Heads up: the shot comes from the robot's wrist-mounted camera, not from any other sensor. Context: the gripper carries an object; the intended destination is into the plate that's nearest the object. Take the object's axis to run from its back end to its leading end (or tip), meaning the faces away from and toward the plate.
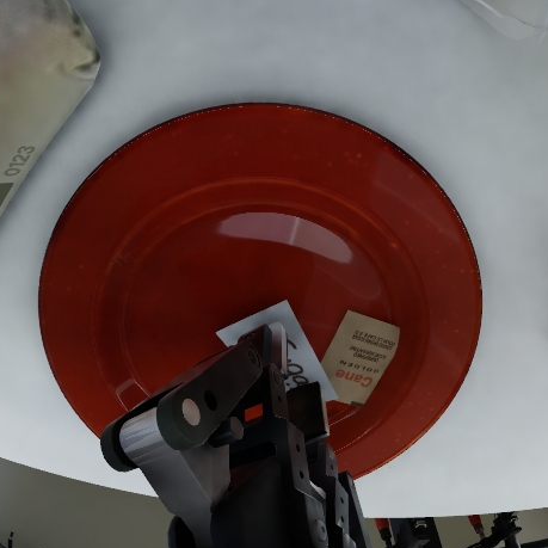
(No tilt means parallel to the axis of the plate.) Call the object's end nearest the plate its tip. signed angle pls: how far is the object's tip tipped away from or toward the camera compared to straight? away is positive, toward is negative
-5°
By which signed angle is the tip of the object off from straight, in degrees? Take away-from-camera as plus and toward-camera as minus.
-5°
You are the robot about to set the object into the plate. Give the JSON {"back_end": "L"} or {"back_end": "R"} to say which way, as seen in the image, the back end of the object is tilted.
{"back_end": "L"}
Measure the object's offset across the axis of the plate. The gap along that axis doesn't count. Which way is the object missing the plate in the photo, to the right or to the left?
It's missing it to the right.
